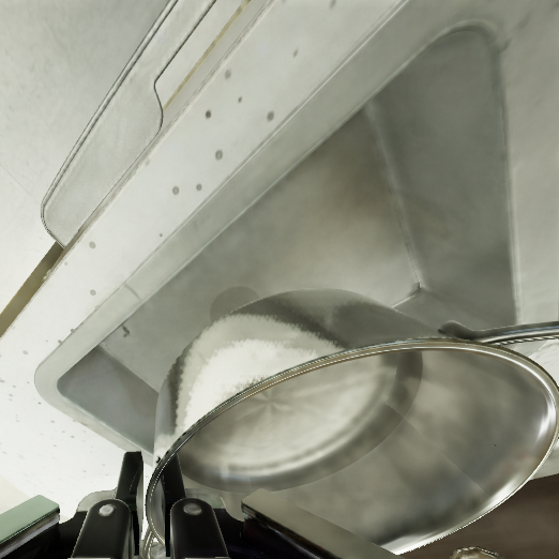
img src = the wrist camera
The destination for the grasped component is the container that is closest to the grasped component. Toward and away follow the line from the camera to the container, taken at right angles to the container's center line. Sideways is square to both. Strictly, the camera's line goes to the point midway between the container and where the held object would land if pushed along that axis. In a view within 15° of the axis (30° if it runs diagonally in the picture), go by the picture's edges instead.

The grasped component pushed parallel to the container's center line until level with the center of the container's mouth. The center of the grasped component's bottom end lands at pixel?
[256, 360]
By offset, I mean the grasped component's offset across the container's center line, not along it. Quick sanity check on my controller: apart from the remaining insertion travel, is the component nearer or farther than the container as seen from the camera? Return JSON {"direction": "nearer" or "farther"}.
{"direction": "nearer"}
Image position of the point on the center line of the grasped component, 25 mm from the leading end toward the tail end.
[286, 433]
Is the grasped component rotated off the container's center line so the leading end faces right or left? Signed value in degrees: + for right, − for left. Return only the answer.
-6
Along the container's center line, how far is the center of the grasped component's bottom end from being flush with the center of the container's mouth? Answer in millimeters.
33.2 mm
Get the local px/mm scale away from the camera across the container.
1.2
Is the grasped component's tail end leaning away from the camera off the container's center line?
No
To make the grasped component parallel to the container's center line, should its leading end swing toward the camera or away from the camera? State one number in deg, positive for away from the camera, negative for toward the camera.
-5
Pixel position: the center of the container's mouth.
[257, 371]
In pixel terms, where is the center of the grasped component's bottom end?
[268, 399]
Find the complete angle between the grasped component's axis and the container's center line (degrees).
8
